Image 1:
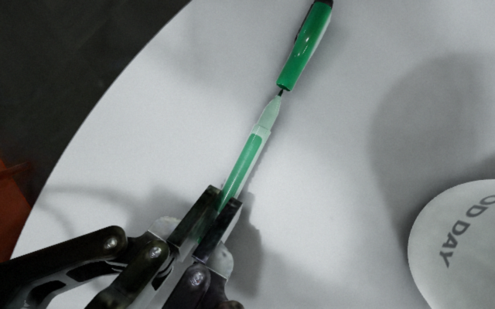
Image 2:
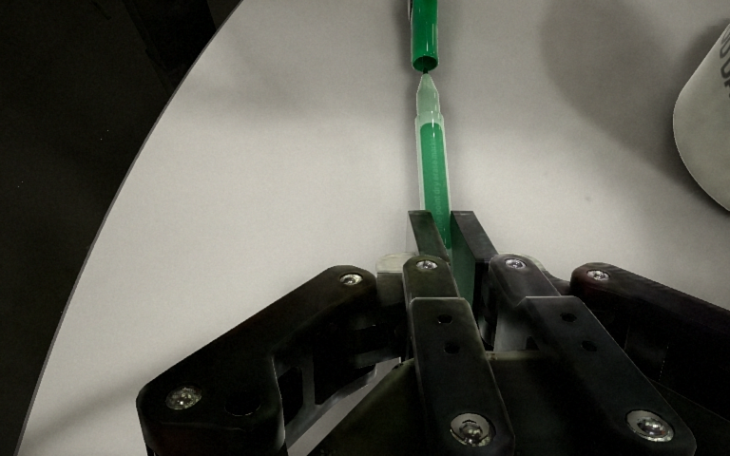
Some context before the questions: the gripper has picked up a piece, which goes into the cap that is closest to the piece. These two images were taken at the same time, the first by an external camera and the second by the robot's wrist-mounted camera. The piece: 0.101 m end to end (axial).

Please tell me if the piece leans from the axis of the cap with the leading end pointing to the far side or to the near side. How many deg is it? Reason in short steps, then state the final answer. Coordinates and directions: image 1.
If it were straight, the piece would be seen about 80° from end-on
It's seen about 76° from end-on
Its back end leans 80 - 76 = 4° to the near side, so its leading end points to the far side
=> far side, 4°
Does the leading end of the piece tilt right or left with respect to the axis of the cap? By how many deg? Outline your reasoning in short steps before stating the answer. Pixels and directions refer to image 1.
Leading end at (283, 88)
50 mm back along its center line: (242, 167)
If it were straight, that would be at (243, 166)
The difference has a component of 0.0 px right
At about 1.73 px/mm, that's 0.0 / 1.73 = 0.0 mm
Its back end leans asin(0.0 / 50) = 0° that way
=> 0°
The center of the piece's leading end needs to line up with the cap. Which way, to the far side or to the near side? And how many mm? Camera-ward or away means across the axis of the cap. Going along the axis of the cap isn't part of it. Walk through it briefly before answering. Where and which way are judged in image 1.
Image 1: leading end at (283, 88), cap at (283, 87)
Image 2: leading end at (425, 65), cap at (425, 63)
Let g be the gap along the axis, d the offset away from image 1's camera, and s the offset to the right in image 1
s ≈ 0.2 mm
In image 1 it looks 0.4 mm out along the axis: 0.98 g + 0.18 d = 0.4
In image 2 it looks 0.7 mm out along the axis: 0.79 g + 0.58 d + 0.21 s = 0.7
Solving: g = 0.3 mm, d = 0.8 mm
=> near side, 0.8 mm
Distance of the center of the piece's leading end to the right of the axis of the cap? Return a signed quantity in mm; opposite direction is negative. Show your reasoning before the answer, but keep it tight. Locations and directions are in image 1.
Leading end at (283, 88), cap at (283, 87)
Gap along the axis ≈ 0.3 mm
Pushed straight in, it lands at (283, 87)
Its miss has a component of 0.3 px right
Scale that way ≈ 1.78 px/mm
Offset = 0.3 / 1.78 = 0.2 mm
=> 0.2
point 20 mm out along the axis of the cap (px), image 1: (266, 119)
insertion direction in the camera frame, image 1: [0.45, -0.89, -0.12]
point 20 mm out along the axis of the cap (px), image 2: (427, 108)
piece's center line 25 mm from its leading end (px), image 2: (429, 119)
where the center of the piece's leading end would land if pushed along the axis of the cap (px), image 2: (425, 65)
